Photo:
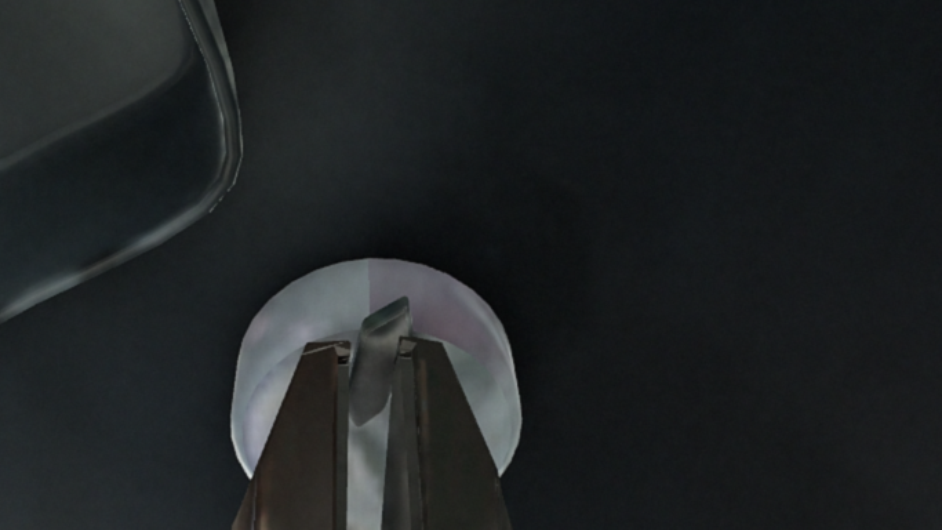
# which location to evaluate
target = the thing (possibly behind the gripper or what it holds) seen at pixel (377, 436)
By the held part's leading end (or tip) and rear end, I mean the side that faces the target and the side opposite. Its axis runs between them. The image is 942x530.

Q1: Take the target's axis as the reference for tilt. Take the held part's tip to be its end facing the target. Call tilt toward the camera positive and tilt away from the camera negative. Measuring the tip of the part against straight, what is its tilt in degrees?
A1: +4°
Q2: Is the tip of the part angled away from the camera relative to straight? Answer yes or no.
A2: no
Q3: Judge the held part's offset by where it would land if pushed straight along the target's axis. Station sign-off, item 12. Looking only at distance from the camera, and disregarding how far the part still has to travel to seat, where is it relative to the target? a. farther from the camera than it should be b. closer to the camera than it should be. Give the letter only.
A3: b
